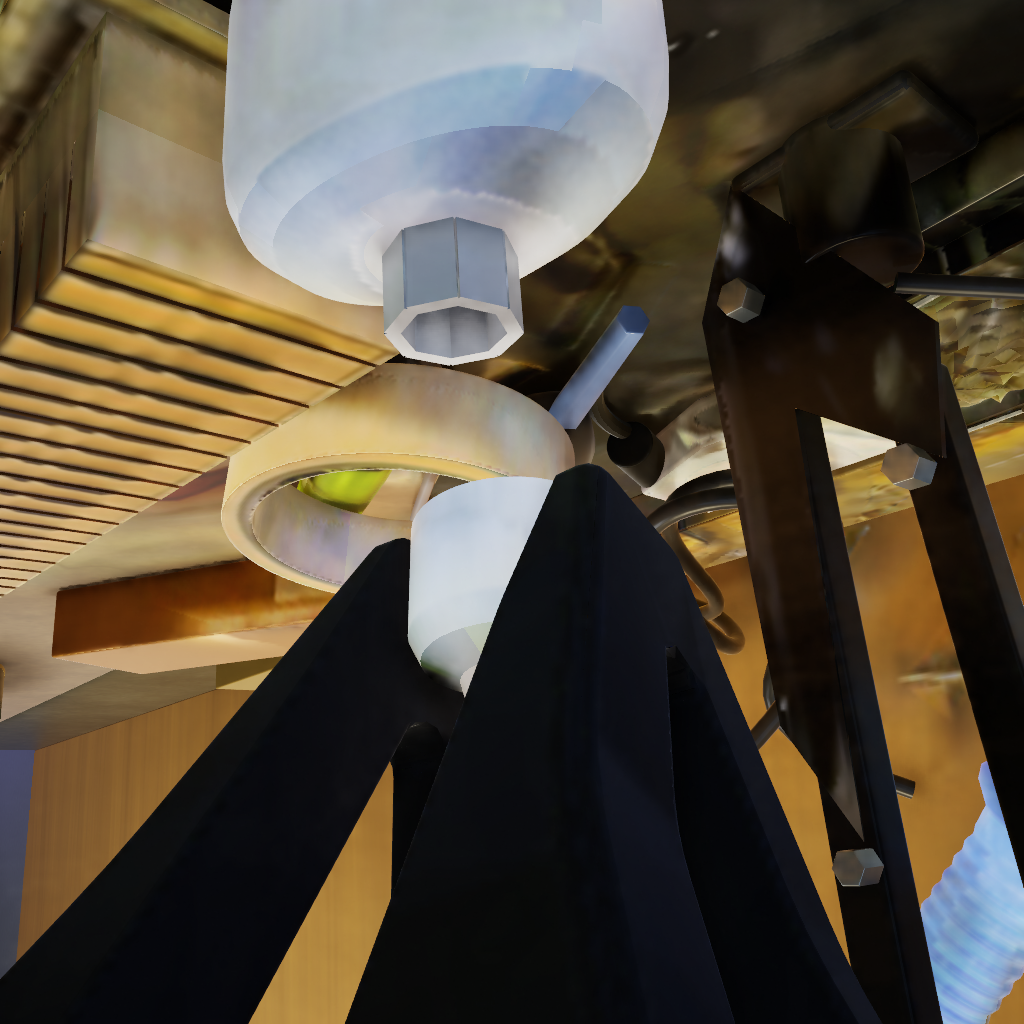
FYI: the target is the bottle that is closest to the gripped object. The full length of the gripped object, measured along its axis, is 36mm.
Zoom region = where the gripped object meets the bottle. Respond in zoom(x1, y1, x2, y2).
zoom(250, 170, 780, 700)
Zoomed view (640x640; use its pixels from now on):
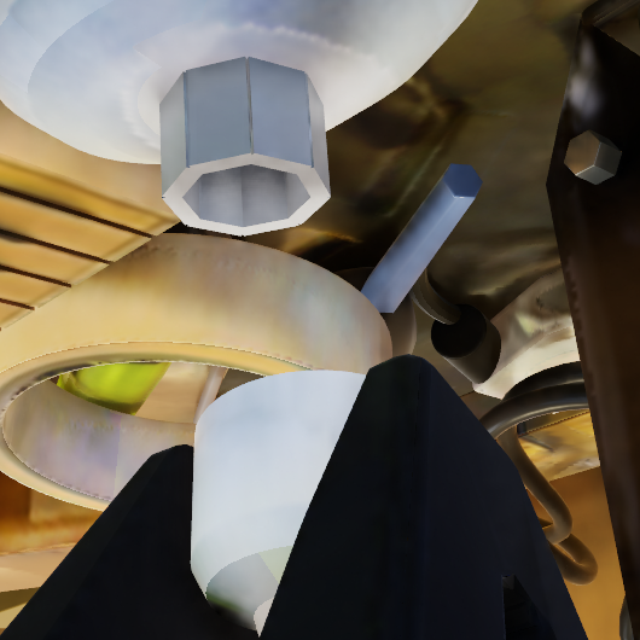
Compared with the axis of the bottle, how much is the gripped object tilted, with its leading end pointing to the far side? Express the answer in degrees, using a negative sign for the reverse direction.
15
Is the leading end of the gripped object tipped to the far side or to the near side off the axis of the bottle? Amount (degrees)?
15° to the far side
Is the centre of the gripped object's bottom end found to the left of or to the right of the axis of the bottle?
Right
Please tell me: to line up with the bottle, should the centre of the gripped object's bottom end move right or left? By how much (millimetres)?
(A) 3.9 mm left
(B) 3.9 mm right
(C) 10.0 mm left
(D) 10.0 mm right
A
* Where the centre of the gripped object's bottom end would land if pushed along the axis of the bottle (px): [298, 190]
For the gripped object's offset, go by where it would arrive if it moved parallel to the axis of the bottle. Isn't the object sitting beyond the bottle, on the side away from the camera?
No
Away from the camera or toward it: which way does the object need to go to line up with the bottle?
away
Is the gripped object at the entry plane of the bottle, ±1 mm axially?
No
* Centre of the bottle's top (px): [246, 197]
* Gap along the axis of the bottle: 19.0 mm
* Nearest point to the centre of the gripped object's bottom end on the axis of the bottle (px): [258, 444]
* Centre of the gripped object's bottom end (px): [314, 438]
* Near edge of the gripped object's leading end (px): [314, 370]
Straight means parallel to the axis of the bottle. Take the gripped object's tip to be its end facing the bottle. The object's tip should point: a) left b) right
a
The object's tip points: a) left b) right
b
